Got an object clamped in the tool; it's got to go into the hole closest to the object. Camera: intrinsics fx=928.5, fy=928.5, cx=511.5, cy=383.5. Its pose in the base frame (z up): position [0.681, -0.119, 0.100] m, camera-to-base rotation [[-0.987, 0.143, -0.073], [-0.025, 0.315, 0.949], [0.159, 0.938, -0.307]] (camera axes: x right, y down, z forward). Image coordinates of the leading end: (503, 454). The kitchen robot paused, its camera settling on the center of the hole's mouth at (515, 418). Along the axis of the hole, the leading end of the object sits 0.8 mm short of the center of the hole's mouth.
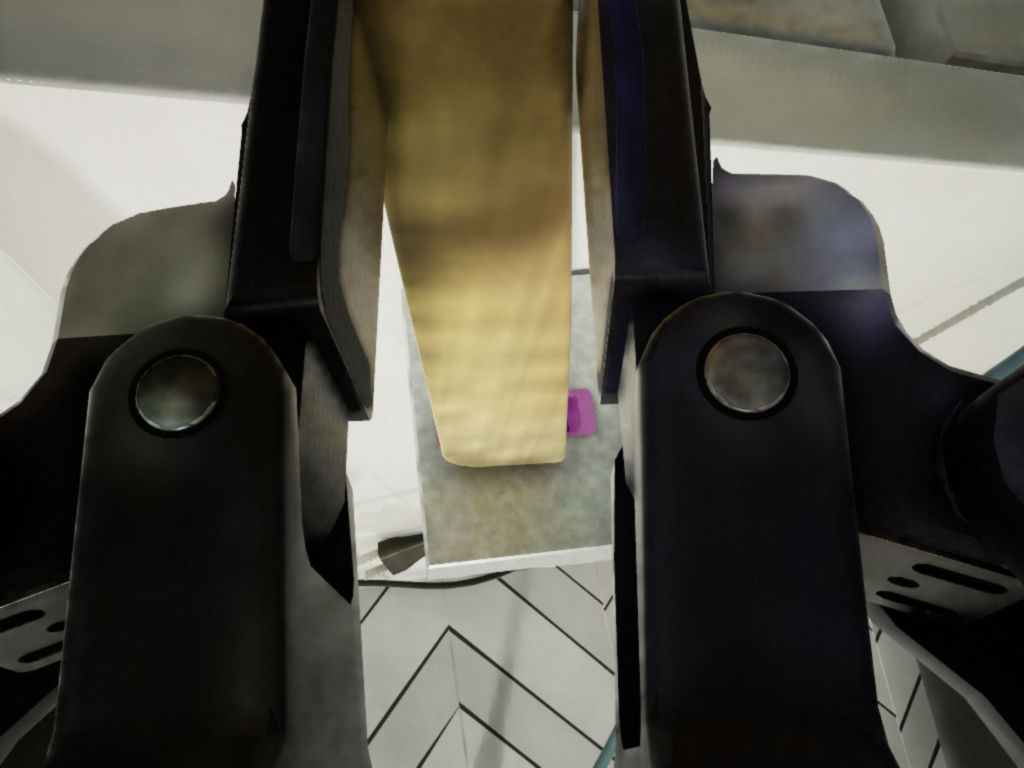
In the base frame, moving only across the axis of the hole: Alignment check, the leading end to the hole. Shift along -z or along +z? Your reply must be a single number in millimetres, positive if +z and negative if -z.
-8.8

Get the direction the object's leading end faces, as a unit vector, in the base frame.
[-0.02, 1.00, 0.02]

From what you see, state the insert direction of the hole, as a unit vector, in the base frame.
[0.07, 1.00, 0.00]

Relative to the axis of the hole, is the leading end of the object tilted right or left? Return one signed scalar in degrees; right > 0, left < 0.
4.8

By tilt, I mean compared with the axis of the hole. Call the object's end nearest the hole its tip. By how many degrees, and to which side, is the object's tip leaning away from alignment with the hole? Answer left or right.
4.8 degrees, right

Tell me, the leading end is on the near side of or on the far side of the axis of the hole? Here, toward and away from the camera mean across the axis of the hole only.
Near side

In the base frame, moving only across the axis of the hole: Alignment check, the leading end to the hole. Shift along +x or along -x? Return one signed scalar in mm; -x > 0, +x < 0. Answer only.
4.6

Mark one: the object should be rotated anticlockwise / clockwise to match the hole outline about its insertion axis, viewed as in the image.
anticlockwise
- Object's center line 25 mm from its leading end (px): (502, 424)
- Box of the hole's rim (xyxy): [448, 393, 582, 443]
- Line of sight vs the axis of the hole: 17.7°
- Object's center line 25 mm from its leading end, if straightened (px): (512, 425)
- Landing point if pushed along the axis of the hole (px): (502, 455)
